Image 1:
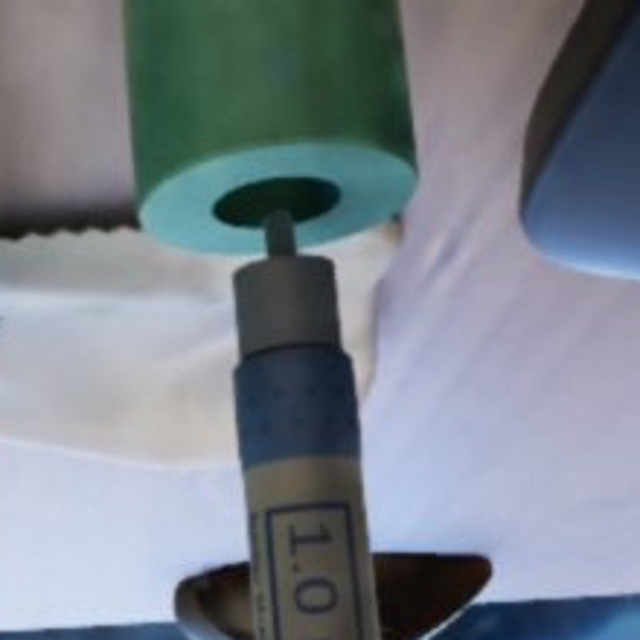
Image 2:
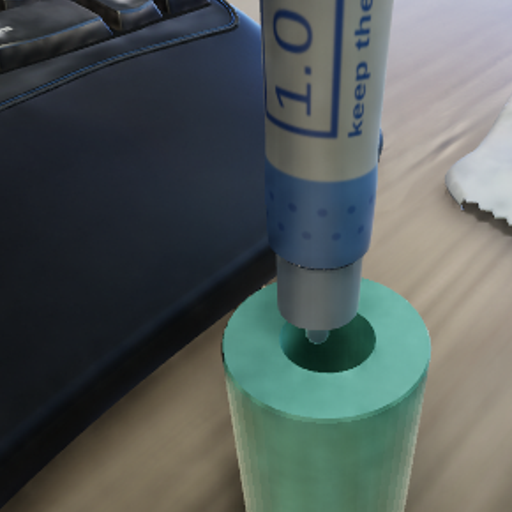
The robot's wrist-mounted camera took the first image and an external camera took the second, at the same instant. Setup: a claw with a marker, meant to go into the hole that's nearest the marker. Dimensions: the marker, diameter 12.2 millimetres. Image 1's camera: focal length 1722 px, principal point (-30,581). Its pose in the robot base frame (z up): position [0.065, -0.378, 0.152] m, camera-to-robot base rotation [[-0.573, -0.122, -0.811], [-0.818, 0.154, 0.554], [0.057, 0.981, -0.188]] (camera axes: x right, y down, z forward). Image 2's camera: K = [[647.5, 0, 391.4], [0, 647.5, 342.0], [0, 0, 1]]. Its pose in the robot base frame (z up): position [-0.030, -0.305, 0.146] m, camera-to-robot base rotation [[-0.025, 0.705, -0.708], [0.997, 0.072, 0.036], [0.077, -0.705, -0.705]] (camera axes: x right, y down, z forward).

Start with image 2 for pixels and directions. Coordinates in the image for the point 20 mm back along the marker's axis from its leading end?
(321,211)
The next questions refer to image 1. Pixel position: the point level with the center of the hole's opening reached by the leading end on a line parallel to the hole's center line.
(275,192)
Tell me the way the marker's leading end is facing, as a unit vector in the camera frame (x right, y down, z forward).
[-0.06, -0.99, 0.14]
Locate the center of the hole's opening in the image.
(276,203)
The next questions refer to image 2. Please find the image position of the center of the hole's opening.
(328,337)
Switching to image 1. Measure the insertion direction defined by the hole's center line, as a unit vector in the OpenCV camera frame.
[-0.06, -0.98, 0.19]
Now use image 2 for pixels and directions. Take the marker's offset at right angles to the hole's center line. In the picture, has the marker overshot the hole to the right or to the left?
It has overshot to the left.
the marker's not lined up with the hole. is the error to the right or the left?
to the left
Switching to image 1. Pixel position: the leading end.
(277,210)
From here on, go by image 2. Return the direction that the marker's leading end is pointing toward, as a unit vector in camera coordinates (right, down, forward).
[-0.10, 0.73, 0.67]
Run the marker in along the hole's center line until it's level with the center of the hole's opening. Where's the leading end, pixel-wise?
(317,351)
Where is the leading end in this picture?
(317,341)
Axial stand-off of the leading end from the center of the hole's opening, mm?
2.0 mm
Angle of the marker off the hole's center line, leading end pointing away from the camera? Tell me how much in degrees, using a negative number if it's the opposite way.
-2
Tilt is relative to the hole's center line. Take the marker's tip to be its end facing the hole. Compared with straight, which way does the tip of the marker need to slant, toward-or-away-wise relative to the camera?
Away from the camera
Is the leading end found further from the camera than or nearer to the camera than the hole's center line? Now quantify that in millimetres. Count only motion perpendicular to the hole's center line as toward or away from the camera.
2.7 mm nearer
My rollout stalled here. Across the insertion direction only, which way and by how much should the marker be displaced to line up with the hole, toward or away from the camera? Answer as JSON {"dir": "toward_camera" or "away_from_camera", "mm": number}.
{"dir": "away_from_camera", "mm": 2.7}
